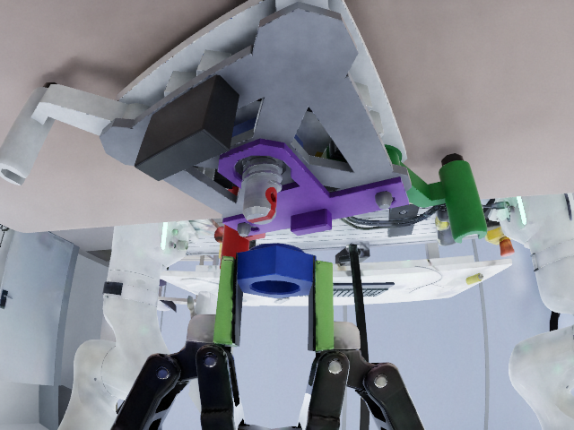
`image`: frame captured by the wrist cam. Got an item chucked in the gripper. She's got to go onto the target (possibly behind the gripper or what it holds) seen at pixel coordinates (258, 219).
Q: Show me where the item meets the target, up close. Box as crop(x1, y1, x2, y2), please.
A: crop(200, 170, 340, 310)
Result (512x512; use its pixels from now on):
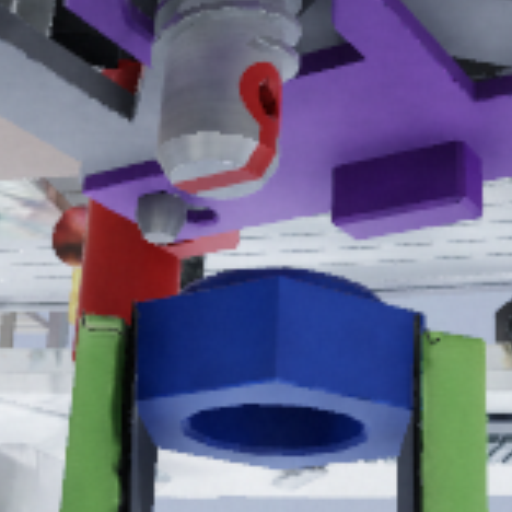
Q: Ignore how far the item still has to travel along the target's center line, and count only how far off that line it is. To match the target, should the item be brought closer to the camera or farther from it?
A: Closer
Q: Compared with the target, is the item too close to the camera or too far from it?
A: Too far
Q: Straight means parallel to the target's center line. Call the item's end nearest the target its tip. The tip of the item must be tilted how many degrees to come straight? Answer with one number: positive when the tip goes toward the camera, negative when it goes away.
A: +5°
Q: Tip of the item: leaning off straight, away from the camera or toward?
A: Away
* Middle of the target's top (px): (215,181)
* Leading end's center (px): (280,309)
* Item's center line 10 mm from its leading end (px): (277,384)
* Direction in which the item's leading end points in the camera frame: [0.02, -0.87, 0.50]
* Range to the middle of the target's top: 13.9 cm
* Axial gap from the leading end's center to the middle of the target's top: 16 mm
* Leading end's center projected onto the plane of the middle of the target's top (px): (284,191)
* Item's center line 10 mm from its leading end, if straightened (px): (276,386)
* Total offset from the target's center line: 9 mm
